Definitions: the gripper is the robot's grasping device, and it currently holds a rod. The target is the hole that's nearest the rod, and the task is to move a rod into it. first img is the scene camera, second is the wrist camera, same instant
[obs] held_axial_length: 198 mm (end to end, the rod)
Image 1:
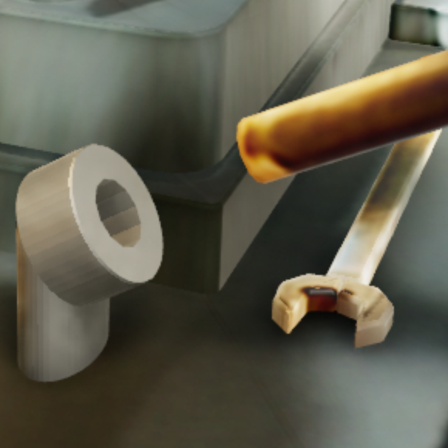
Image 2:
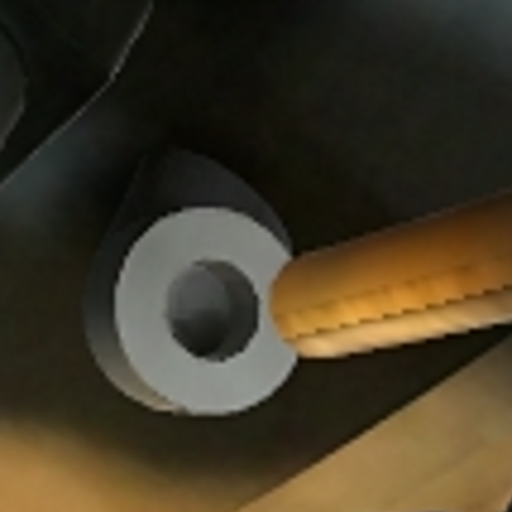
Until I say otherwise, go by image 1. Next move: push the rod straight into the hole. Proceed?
No. Swing the rod's back end 5° toward the top of the picture, pivoting on its leading end. Then guide it straight in.

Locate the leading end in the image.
x=254, y=150

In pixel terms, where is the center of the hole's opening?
x=118, y=212

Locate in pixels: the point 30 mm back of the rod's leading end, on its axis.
x=400, y=103

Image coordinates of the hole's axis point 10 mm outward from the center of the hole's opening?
x=158, y=195

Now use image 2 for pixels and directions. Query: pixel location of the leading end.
x=315, y=306

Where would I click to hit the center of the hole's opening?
x=213, y=310

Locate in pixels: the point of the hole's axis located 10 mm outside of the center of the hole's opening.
x=240, y=307

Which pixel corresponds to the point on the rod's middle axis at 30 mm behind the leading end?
x=451, y=270

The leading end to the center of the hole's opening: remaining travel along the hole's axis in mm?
33.2 mm

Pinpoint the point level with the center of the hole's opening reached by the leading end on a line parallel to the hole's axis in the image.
x=213, y=314

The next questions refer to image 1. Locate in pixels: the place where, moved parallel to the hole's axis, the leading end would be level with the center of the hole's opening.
x=116, y=211
